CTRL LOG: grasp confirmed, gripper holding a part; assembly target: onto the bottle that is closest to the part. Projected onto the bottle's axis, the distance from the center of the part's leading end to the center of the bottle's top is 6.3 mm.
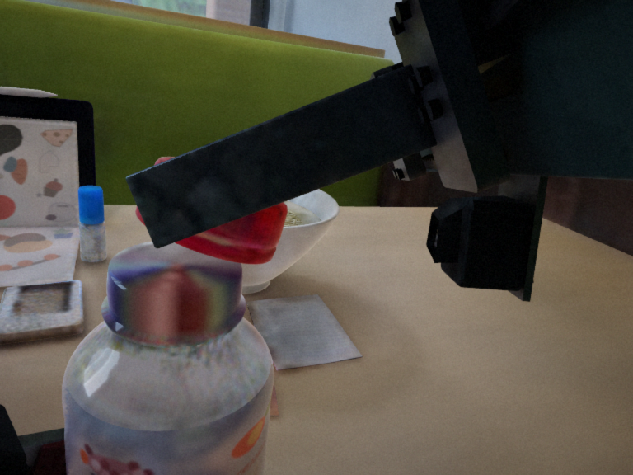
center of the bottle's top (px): [178, 264]
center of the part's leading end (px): [206, 234]
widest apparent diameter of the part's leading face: 145 px
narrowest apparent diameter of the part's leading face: 35 px
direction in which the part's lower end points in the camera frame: [-0.38, 0.91, 0.16]
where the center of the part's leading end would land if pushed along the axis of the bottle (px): [205, 253]
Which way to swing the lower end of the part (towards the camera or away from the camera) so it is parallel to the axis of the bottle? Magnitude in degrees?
7 deg away
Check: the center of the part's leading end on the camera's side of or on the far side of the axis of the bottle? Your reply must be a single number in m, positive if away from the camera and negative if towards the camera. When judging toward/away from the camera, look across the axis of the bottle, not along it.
0.0074
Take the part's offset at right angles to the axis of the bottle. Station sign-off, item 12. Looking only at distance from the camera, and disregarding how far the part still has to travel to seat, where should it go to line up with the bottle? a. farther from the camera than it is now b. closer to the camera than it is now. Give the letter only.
b
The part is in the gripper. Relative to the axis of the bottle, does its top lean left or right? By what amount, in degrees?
17 deg right
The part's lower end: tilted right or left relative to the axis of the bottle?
left
